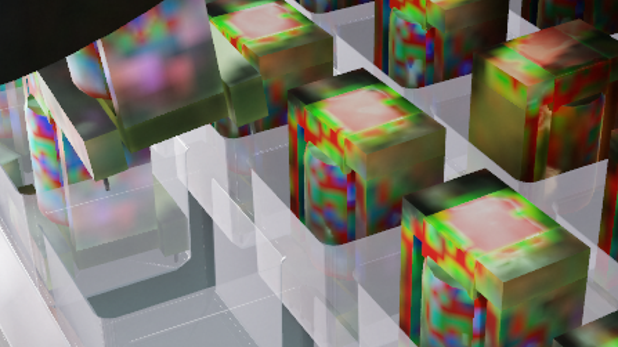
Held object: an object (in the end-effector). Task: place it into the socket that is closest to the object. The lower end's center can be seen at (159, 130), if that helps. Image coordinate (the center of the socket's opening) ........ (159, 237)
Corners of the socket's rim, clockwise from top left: (33, 216), (208, 166), (291, 260), (100, 322)
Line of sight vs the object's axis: 57°
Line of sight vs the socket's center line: 55°
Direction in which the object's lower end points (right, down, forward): [0.13, 0.81, 0.57]
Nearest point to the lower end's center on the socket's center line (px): (149, 134)
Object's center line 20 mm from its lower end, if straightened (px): (151, 39)
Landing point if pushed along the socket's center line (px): (168, 233)

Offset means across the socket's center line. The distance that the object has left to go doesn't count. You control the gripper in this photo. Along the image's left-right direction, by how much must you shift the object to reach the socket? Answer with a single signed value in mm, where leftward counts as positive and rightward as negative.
+2 mm

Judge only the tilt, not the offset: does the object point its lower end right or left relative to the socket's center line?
Right

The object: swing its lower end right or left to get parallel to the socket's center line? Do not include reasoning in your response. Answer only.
Left

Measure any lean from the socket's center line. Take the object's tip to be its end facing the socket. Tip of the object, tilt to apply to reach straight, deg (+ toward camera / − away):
3°

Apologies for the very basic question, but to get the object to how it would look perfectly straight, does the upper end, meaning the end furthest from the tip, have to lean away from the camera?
Yes

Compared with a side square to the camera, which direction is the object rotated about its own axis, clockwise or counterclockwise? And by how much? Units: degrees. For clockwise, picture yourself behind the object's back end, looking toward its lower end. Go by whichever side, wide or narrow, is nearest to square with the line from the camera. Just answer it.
Counterclockwise, 13°

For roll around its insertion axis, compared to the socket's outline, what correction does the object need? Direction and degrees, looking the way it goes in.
Counterclockwise 2°

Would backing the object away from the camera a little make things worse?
Yes

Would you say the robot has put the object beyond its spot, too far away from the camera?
Yes
